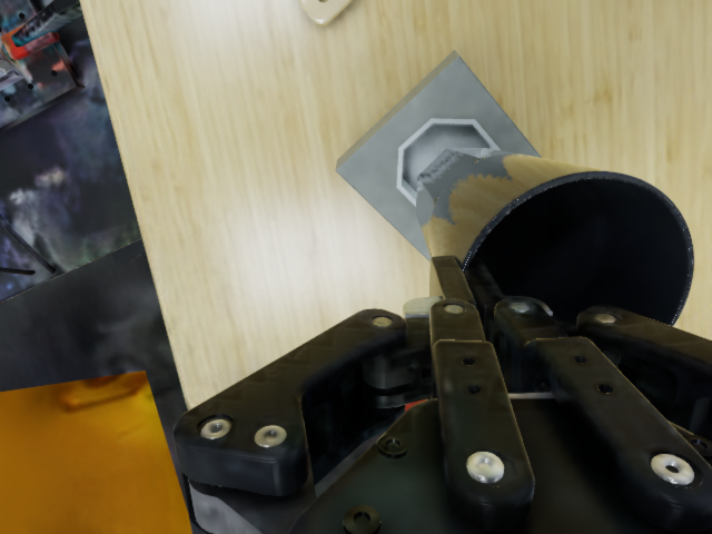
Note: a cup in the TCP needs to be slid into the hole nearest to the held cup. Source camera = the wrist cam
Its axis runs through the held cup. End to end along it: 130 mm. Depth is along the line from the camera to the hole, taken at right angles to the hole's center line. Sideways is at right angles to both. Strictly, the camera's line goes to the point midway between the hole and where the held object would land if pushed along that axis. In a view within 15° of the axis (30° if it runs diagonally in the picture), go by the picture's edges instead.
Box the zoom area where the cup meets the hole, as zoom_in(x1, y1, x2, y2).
zoom_in(290, 0, 710, 420)
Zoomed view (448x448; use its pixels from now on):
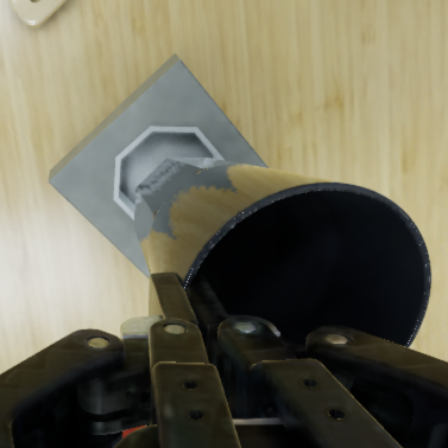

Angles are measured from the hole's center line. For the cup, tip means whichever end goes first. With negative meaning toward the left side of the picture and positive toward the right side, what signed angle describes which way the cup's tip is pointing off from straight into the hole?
-10°

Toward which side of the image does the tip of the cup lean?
Left

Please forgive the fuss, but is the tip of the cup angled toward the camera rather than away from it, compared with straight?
No

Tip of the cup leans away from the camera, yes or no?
Yes

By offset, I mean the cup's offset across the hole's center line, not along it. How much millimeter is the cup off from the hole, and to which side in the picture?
2.3 mm to the right

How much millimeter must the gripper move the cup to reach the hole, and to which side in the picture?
2.3 mm to the left

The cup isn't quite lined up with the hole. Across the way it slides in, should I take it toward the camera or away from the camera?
toward

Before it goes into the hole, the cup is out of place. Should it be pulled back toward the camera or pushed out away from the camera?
Pulled back

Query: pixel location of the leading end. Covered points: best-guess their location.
(181, 206)

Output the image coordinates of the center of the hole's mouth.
(167, 180)

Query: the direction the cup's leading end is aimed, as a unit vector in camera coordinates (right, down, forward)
[-0.09, -0.38, 0.92]

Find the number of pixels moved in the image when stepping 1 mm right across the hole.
1.9

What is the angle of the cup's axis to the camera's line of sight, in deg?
22°

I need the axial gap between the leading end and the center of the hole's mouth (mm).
25.5 mm

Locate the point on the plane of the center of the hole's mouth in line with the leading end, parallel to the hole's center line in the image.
(175, 187)

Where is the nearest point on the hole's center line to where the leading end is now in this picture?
(174, 198)
